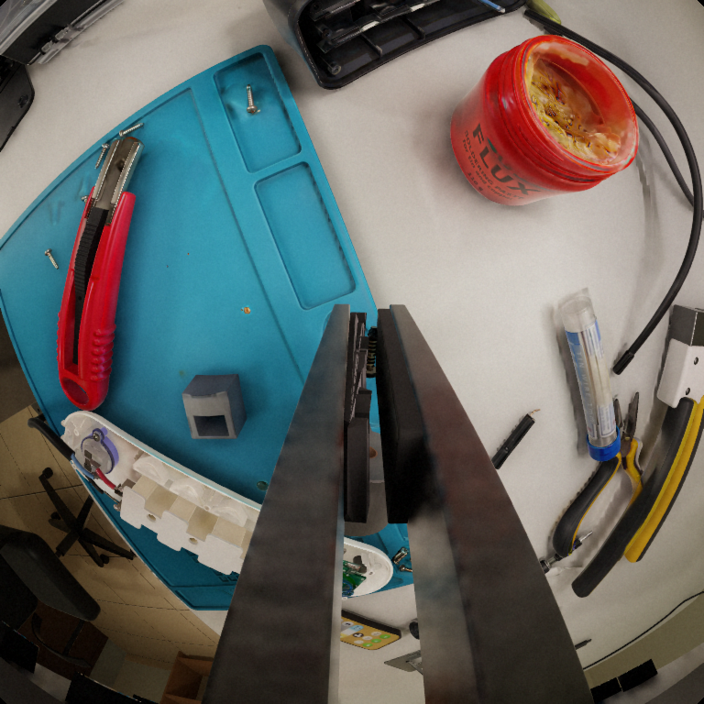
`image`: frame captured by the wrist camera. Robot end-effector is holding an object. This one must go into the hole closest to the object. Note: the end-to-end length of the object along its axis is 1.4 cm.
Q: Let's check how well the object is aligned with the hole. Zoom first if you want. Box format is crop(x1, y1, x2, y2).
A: crop(250, 290, 430, 470)
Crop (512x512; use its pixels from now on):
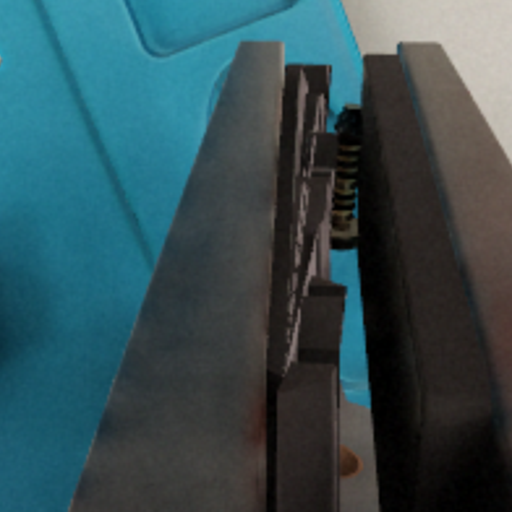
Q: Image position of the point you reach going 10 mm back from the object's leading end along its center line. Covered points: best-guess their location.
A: [350, 144]
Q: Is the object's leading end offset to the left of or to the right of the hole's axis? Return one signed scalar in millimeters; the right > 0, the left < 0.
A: -4.0
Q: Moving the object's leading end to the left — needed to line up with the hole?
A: no
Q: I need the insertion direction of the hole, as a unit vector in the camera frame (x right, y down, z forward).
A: [-0.20, 0.94, 0.27]
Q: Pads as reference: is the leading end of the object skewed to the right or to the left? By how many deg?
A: left, 6 degrees
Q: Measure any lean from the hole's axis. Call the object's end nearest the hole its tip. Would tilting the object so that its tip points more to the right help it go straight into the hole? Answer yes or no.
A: no
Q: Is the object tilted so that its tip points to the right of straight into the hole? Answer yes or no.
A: yes
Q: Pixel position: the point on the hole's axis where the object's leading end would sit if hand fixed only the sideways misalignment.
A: [375, 264]
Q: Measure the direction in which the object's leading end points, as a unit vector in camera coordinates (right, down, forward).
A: [-0.11, 0.88, 0.46]
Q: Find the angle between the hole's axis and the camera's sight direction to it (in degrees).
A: 59 degrees
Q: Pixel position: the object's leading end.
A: [335, 242]
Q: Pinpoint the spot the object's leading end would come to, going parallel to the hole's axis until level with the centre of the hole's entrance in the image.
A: [289, 432]
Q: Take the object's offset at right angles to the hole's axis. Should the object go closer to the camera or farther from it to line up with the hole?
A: Closer
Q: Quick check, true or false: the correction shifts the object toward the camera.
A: True
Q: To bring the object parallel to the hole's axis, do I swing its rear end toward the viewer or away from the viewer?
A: away
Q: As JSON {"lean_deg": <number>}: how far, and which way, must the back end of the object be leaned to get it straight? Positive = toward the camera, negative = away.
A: {"lean_deg": -12}
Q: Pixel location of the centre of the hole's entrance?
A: [325, 458]
